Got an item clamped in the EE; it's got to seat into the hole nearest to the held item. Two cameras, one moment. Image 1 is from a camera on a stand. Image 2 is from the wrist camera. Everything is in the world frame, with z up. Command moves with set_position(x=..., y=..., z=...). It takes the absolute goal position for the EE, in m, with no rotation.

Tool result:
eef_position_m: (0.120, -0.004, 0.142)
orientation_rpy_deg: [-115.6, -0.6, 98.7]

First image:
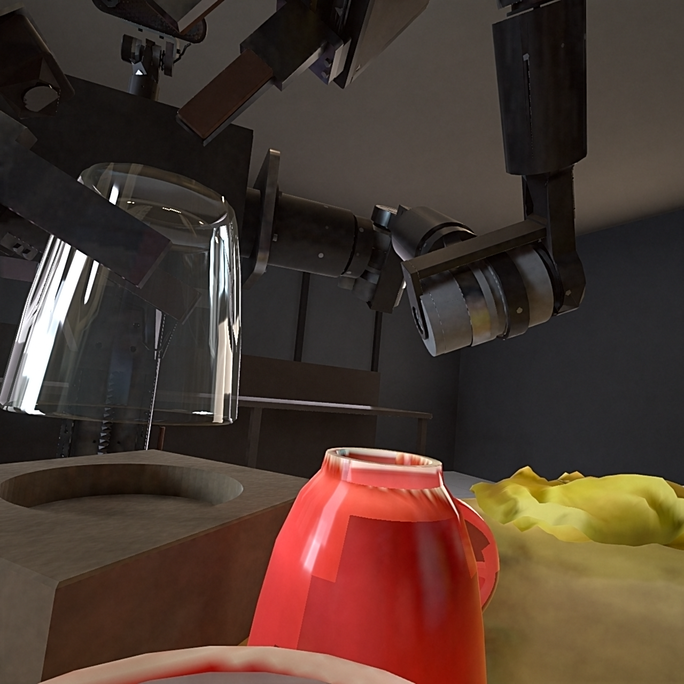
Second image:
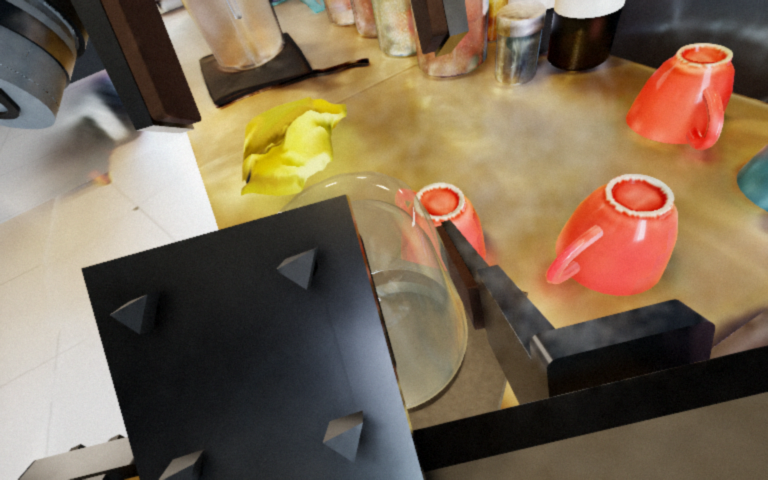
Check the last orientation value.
[-115.6, -0.6, 98.7]
